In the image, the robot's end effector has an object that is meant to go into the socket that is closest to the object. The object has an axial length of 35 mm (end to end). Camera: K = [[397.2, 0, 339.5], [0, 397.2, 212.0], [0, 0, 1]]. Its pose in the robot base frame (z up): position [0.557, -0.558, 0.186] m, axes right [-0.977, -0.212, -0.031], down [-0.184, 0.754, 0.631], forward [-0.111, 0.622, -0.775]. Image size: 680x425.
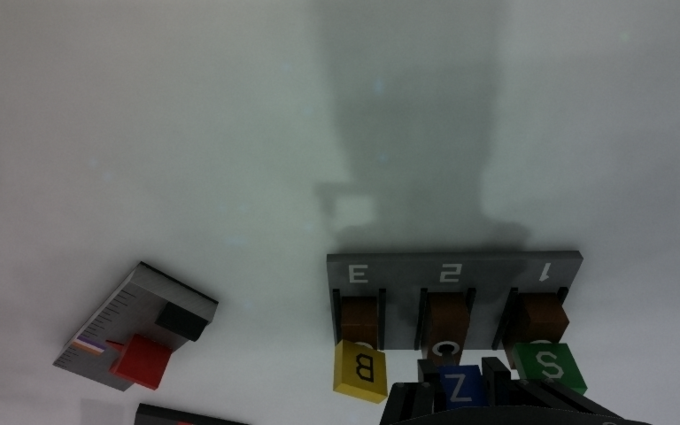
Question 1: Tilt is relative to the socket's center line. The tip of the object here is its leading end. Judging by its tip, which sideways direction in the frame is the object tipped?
Left

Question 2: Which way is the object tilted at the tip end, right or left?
Left

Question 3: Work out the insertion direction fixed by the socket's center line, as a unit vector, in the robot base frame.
[0.00, 0.00, -1.00]

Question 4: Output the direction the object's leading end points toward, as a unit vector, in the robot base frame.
[0.01, 0.09, -1.00]

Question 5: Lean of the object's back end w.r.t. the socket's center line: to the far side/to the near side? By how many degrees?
Near side, 4°

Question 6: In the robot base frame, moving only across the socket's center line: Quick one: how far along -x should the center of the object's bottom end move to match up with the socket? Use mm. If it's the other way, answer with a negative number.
-0.9

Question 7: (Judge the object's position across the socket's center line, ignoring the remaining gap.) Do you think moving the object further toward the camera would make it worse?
No

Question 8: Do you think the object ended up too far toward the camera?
No

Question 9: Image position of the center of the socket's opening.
(445, 348)

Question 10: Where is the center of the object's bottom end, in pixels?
(446, 352)

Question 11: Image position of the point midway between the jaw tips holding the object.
(457, 376)

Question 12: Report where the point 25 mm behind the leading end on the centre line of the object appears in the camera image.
(457, 396)

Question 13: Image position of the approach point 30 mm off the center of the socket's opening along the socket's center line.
(457, 406)

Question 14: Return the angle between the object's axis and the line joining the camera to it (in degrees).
55°

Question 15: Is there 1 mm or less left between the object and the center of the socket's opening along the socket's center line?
Yes

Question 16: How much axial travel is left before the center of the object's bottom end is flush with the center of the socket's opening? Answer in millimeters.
0.6 mm

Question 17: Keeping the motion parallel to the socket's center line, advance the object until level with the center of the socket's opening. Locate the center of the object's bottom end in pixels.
(446, 350)

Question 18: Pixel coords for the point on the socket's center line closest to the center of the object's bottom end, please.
(446, 349)
